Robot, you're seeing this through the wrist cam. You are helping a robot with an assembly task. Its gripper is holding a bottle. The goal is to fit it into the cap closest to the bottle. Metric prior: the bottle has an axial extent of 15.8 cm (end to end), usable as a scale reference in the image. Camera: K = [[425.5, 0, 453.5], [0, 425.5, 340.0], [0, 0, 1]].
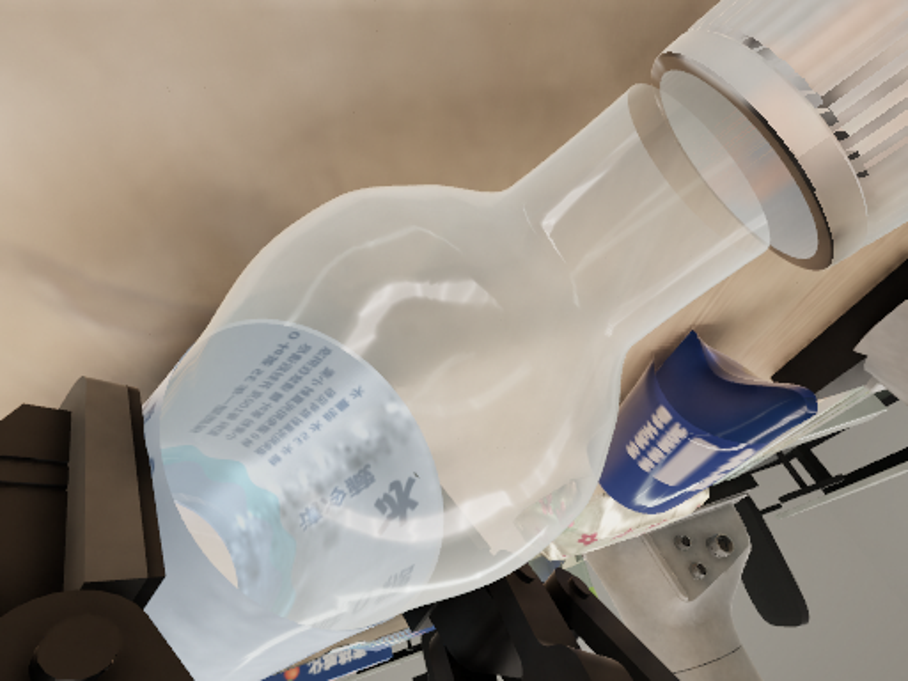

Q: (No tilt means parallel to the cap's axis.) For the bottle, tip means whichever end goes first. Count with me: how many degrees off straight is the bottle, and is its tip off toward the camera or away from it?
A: 3 degrees, away from the camera.

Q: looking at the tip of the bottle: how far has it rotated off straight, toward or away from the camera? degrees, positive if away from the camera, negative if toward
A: +3°

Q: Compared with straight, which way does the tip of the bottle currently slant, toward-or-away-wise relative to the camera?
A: Away from the camera

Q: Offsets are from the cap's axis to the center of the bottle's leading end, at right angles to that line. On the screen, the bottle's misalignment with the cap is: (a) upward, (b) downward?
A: (a) upward

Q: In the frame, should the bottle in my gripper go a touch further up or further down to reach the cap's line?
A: down
